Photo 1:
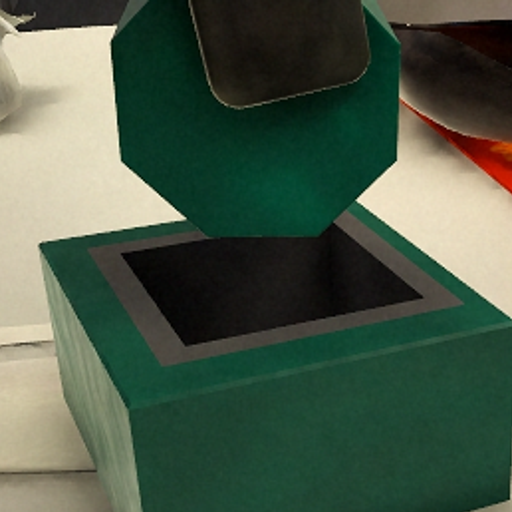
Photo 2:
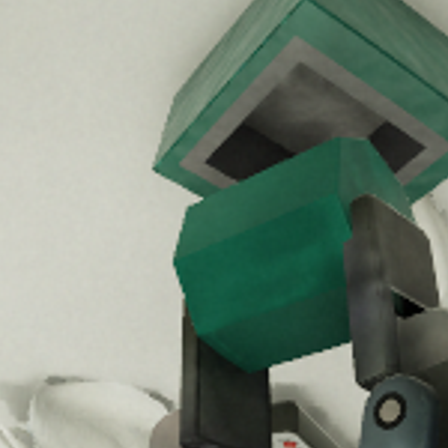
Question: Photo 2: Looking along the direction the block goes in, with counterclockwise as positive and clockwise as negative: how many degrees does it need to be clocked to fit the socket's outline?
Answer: 19°
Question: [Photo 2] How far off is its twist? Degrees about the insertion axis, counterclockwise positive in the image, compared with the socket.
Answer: -19
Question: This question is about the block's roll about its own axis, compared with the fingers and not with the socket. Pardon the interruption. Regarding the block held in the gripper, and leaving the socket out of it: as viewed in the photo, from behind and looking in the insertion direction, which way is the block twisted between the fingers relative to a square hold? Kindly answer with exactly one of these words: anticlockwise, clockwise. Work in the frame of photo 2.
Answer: clockwise
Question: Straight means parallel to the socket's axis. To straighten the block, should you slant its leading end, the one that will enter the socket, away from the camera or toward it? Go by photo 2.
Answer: toward
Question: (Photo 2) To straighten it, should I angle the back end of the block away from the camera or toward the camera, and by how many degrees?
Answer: Away from the camera, 2 degrees
